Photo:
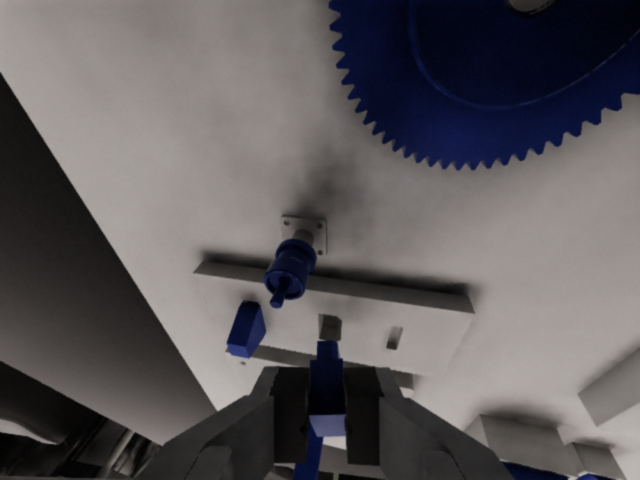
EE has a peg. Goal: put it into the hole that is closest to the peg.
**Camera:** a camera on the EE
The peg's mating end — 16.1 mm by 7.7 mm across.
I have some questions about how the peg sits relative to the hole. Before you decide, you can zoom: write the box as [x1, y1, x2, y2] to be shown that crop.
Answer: [190, 230, 410, 450]
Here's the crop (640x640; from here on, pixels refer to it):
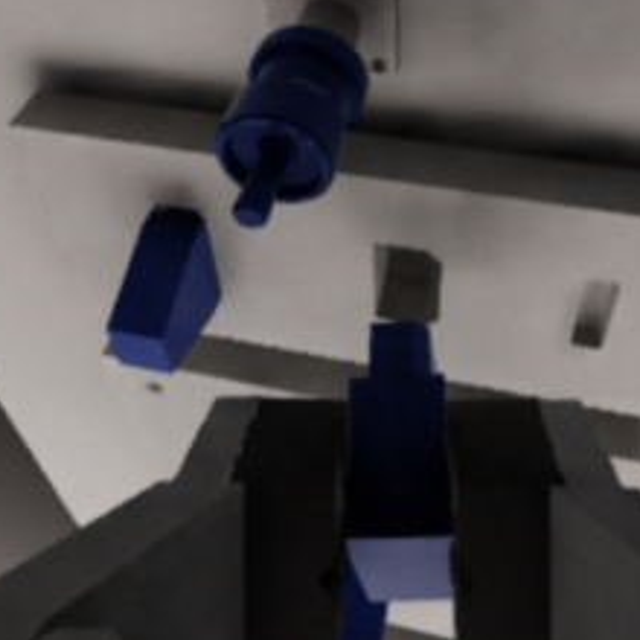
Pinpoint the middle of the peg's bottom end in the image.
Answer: (406,352)
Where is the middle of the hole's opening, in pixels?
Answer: (406,288)
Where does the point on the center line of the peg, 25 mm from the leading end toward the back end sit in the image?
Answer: (407,568)
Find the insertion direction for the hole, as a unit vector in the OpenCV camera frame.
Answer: [0.20, -0.58, 0.79]
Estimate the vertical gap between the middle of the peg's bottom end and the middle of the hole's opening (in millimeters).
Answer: 13.0 mm
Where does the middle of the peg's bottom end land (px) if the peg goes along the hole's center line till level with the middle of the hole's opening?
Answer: (420,273)
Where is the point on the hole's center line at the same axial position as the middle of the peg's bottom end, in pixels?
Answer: (391,366)
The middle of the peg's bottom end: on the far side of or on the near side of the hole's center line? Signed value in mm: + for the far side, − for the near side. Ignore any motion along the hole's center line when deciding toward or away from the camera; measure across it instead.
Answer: -4.4
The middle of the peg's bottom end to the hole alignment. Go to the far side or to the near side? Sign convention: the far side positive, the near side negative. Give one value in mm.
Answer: 4.4
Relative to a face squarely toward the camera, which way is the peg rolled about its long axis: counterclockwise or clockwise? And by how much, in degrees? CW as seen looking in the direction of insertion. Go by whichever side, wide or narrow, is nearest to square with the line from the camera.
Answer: Counterclockwise, 7 deg
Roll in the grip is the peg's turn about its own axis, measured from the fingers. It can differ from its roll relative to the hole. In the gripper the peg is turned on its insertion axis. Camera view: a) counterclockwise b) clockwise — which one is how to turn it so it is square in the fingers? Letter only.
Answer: b
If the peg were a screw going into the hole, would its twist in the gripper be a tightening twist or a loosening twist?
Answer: It would be a loosening twist of 7 degrees.
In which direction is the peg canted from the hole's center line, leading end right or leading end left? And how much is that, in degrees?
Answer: Left, 10 deg
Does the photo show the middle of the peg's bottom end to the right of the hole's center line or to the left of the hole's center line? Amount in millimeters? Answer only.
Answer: Right, 1.7 mm
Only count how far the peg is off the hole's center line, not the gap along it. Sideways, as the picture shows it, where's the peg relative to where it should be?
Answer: Too far right
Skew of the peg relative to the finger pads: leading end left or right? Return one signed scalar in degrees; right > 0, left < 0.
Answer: 0
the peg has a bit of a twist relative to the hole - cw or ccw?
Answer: ccw
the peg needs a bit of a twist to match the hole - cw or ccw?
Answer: cw
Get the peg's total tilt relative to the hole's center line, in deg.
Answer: 10 deg
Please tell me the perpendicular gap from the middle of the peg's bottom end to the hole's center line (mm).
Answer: 4.7 mm
